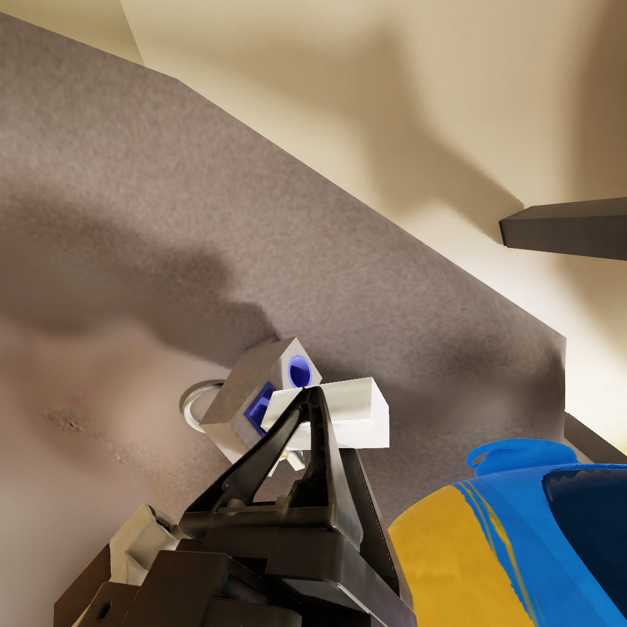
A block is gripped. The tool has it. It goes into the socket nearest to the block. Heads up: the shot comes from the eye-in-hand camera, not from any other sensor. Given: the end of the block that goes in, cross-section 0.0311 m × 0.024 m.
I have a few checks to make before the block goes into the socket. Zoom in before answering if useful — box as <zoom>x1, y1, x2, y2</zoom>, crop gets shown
<zoom>230, 330, 440, 540</zoom>
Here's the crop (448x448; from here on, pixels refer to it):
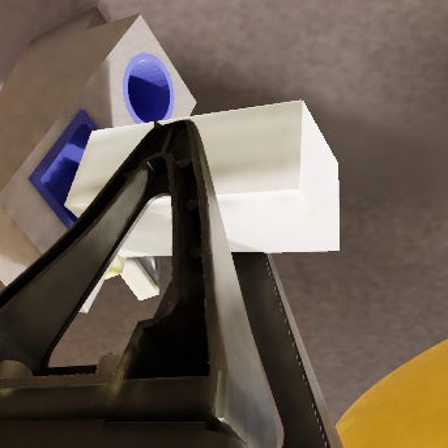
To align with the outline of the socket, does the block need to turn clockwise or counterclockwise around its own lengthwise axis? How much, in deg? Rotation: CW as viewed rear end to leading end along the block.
clockwise, 13°
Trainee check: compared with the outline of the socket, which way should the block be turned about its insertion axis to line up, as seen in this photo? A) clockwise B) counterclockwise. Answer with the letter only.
A
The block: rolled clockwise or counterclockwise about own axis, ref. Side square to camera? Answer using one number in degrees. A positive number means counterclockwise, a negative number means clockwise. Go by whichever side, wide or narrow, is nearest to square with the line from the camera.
-30
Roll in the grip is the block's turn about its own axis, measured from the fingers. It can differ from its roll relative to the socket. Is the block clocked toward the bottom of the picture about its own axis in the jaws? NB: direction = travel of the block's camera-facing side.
yes
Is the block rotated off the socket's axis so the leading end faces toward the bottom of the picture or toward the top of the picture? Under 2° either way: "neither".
neither
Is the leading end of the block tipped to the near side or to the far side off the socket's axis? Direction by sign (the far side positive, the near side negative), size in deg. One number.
-9
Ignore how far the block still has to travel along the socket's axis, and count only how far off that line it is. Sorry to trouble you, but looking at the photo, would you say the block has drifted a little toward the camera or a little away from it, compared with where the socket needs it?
toward
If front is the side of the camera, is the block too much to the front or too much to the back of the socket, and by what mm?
Too much to the front, 4.8 mm.
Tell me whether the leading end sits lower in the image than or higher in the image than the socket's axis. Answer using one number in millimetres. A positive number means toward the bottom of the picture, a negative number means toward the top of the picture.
2.4
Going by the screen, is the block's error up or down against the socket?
The error is down on the screen.
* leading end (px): x=107, y=191
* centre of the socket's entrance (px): x=90, y=184
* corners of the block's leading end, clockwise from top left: x=92, y=128, x=142, y=181, x=121, y=256, x=64, y=205
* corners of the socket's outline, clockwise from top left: x=83, y=120, x=133, y=188, x=97, y=253, x=40, y=180
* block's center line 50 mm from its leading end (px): x=262, y=183
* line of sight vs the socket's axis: 43°
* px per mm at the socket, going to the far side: 2.3
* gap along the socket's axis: 12.3 mm
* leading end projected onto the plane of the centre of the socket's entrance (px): x=79, y=193
